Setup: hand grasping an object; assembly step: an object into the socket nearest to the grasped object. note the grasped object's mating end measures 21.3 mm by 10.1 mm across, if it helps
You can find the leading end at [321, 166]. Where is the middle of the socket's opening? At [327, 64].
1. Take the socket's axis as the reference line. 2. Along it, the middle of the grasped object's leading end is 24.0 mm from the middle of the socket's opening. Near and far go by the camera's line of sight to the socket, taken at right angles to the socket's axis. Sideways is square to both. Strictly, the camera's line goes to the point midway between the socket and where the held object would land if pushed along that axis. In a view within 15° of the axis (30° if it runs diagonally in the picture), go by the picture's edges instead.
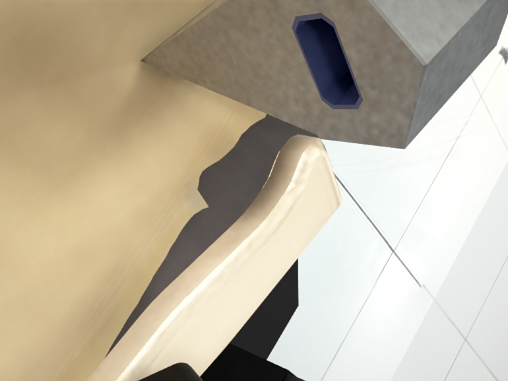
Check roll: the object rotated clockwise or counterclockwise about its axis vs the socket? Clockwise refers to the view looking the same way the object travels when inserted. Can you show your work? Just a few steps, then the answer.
Across its leading end, its midline runs from [305, 161] to [338, 170]
Matched to the socket, that would run from [306, 164] to [337, 168]
So it's rolled about 9° clockwise
=> Clockwise

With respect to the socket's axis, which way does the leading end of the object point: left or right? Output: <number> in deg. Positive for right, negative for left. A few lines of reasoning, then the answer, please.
Leading end at [321, 166]
50 mm back along its center line: [175, 333]
If it were straight, that would be at [168, 327]
The difference has a component of 8.6 px right
At about 5.17 px/mm, that's 8.6 / 5.17 = 1.7 mm
Its tail end leans asin(1.7 / 50) = 2° that way, so its leading end points left
=> -2

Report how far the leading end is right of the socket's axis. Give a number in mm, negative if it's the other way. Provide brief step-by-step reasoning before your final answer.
Leading end at [321, 166], socket at [327, 64]
Gap along the axis ≈ 24.0 mm
Pushed straight in, it lands at [381, 103]
Its miss has a component of 65.8 px right
Scale that way ≈ 4.22 px/mm
Offset = 65.8 / 4.22 = 15.6 mm
=> 15.6

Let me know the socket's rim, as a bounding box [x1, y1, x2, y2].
[295, 18, 359, 104]

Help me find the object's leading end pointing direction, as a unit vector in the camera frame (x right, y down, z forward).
[0.60, -0.70, 0.40]

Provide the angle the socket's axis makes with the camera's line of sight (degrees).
52
